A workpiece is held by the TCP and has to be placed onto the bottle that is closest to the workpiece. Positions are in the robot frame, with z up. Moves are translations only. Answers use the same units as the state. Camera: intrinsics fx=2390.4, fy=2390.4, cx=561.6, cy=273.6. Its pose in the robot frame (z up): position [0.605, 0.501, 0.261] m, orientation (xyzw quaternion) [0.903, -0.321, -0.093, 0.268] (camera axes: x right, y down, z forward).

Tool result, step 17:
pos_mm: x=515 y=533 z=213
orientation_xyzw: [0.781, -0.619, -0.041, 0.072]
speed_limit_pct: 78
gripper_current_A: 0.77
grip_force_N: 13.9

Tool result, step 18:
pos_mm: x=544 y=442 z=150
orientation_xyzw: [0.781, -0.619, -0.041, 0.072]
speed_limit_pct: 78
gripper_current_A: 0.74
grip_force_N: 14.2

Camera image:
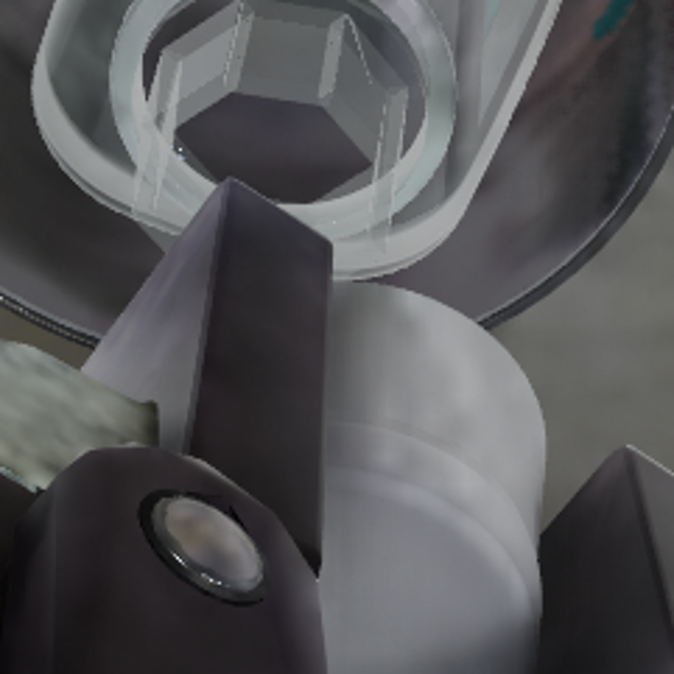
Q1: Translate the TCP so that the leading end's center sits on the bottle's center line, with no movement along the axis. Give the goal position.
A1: x=542 y=450 z=150
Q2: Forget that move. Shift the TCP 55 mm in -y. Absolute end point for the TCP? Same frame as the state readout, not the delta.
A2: x=544 y=387 z=150
